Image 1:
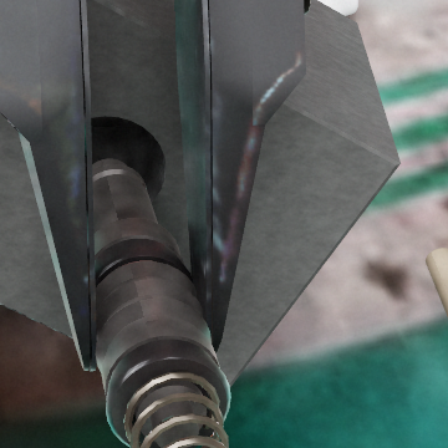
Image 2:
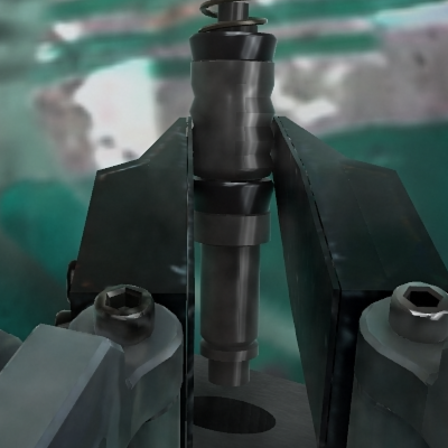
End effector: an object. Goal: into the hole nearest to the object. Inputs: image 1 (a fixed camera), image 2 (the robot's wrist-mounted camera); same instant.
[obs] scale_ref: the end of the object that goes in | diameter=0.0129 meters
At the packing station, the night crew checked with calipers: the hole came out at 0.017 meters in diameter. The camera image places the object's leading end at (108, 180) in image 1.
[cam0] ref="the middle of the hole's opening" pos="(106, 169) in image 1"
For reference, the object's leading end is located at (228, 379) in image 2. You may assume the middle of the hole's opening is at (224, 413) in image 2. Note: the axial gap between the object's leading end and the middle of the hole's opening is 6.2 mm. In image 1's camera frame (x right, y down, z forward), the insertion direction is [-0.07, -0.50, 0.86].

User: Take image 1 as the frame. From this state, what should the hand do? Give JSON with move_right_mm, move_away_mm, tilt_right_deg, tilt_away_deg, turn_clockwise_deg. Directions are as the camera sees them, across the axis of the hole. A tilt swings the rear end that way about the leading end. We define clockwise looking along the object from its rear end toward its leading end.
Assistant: {"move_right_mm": -0.2, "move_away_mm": 1.7, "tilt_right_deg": -7, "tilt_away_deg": 2, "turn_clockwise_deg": 0}
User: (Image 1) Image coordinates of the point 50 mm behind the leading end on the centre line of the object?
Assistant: (161, 378)
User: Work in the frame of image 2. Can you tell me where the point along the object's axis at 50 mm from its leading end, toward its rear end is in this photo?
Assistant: (232, 72)
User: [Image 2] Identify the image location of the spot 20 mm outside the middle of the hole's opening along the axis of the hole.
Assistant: (239, 293)
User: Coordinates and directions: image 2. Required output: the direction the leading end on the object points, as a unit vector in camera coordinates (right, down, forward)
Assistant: [-0.01, 1.00, 0.03]
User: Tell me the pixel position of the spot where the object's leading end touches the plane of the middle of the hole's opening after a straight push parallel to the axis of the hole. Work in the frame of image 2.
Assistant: (223, 417)
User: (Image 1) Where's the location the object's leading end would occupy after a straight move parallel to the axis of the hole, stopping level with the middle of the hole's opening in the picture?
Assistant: (107, 158)
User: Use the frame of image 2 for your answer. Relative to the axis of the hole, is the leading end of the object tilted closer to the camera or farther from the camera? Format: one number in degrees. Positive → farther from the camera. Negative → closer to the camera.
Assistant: +2
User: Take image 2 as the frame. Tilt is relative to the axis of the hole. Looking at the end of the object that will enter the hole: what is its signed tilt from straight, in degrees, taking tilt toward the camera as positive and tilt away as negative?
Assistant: -2°
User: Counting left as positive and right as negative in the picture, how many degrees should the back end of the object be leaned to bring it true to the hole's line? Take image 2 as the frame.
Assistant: -6°
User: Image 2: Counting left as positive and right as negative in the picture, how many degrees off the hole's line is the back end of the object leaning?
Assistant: 6°
